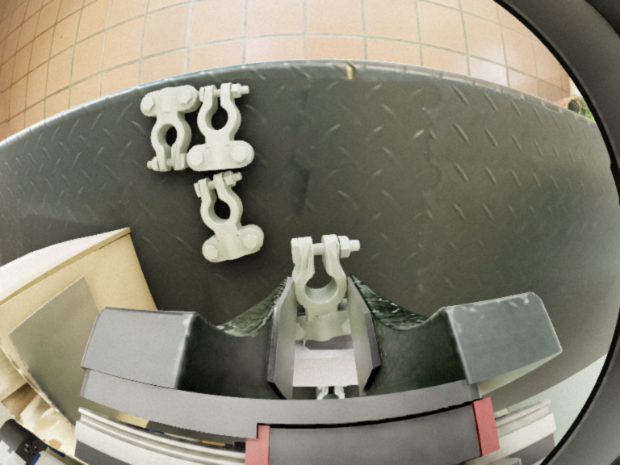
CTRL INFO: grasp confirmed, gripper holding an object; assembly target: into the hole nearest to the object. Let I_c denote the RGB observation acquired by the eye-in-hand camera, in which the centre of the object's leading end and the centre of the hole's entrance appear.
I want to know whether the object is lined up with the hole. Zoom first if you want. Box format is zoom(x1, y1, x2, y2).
zoom(230, 170, 420, 360)
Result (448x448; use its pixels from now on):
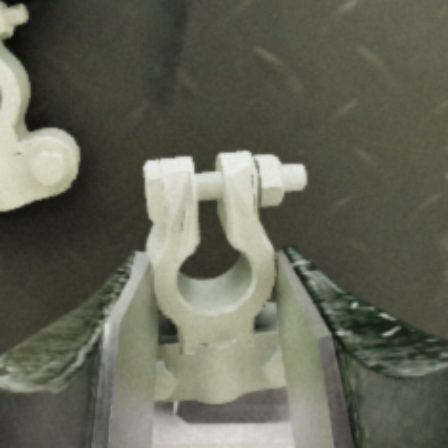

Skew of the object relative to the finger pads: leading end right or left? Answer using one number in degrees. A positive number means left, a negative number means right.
0

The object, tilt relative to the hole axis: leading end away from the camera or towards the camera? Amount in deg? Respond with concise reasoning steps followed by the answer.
Leading end at (215, 383)
50 mm back along its center line: (208, 209)
If it were straight, that would be at (228, 232)
The difference has a component of 25.3 px away from the camera
At about 2.92 px/mm, that's 25.3 / 2.92 = 8.7 mm
Its back end leans asin(8.7 / 50) = 10° that way, so its leading end points towards the camera
Final answer: Towards, 10 deg

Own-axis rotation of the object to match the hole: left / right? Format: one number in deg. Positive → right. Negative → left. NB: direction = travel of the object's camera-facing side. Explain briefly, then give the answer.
Across its leading end, its midline runs from (138, 392) to (290, 372)
Matched to the hole, that would run from (138, 386) to (292, 377)
So it's rolled about 6° right
Final answer: -6

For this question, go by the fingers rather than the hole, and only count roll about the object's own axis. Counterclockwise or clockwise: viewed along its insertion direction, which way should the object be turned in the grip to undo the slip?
It should be turned clockwise in the grip.

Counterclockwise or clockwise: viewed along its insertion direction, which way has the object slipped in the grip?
It has slipped counterclockwise in the grip.

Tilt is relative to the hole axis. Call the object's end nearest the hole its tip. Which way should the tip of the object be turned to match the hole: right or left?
Left

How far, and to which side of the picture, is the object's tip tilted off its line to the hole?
6° to the right

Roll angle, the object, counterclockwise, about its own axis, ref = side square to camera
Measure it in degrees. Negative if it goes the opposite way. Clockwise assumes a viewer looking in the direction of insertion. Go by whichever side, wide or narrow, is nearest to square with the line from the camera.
7
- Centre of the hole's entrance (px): (267, 394)
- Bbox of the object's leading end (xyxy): [139, 355, 293, 406]
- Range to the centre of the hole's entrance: 17.1 cm
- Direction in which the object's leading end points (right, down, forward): [0.05, 0.94, 0.34]
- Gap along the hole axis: 4.7 mm
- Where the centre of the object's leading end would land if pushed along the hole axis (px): (214, 394)
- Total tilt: 12 deg
